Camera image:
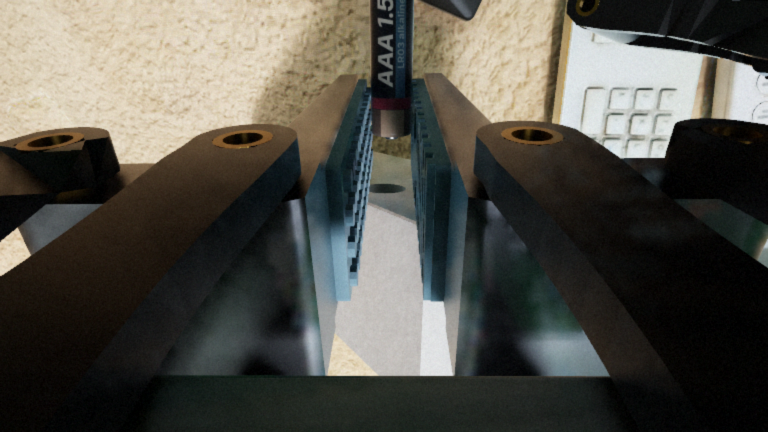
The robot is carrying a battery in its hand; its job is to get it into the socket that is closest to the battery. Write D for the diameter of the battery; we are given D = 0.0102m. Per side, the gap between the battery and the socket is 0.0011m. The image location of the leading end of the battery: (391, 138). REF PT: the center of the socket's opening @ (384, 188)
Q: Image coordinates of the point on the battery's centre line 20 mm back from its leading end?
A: (391, 55)
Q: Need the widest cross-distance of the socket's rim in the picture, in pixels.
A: 44
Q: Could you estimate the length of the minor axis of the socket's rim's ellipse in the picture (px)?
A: 10
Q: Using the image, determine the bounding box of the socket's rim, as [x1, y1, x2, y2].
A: [362, 183, 405, 193]
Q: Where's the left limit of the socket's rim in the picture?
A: (362, 188)
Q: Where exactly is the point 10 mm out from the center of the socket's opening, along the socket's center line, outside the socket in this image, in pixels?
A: (384, 152)
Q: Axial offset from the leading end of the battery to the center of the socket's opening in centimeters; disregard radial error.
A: 1.48 cm
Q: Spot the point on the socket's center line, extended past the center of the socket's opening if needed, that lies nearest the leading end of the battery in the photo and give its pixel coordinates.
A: (384, 135)
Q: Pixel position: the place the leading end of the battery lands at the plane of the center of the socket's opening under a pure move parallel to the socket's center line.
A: (390, 194)
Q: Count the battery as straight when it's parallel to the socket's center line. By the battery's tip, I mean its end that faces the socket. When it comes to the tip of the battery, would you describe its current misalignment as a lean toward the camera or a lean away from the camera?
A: Away
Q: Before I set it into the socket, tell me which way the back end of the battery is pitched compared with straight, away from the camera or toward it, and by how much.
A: Toward the camera by 5°
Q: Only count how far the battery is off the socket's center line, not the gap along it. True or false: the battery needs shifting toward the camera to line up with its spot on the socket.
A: False
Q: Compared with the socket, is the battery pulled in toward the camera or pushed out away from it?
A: Pulled in
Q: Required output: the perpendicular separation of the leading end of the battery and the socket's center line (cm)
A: 0.76
